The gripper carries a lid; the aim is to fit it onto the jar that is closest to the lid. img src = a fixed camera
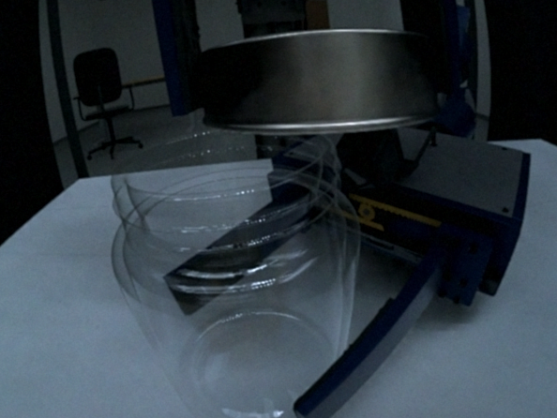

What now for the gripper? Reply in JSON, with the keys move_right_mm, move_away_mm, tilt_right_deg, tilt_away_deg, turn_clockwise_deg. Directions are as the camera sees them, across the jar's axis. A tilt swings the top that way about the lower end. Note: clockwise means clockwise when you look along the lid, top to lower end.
{"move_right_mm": -29.8, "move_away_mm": -16.2, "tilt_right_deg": 1, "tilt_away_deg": -1, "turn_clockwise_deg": 0}

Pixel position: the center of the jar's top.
(221, 148)

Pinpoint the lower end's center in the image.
(321, 108)

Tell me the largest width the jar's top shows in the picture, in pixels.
226 px

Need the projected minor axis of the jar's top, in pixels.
69 px

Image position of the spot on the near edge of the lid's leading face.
(351, 133)

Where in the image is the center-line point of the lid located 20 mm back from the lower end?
(315, 44)

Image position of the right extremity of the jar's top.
(334, 139)

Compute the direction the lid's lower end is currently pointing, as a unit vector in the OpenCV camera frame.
[0.12, 0.93, 0.35]

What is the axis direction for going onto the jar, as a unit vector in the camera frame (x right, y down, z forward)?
[0.10, 0.92, 0.37]

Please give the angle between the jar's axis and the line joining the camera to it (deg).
75°

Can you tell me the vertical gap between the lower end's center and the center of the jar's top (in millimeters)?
6.1 mm

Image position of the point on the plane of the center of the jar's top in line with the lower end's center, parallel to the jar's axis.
(321, 126)
